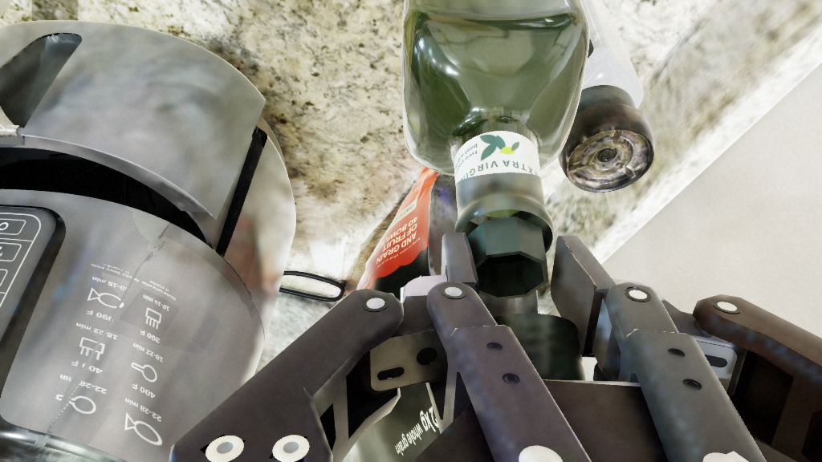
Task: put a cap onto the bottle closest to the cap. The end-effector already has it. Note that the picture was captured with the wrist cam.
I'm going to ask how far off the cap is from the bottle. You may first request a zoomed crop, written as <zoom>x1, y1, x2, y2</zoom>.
<zoom>430, 200, 630, 400</zoom>
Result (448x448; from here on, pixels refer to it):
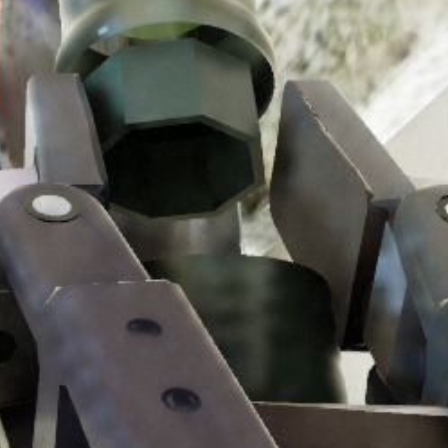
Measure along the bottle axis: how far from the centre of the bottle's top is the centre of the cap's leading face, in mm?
19.6 mm
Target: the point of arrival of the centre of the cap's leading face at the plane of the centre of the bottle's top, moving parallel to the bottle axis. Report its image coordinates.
(187, 171)
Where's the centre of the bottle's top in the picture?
(174, 172)
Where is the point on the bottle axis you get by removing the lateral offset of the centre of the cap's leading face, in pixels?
(187, 298)
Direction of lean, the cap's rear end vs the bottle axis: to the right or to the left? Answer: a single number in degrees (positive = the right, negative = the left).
-1
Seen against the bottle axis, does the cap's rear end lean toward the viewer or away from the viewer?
away
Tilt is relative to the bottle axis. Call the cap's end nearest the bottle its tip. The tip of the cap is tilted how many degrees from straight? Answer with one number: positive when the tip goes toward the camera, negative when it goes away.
+11°
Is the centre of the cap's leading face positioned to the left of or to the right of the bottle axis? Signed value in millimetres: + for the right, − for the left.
+1.8
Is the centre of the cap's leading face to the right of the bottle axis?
yes
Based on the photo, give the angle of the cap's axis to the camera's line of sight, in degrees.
71 degrees
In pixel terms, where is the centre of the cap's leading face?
(202, 298)
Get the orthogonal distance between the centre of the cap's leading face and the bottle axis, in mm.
1.8 mm
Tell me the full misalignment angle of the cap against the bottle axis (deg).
11 degrees
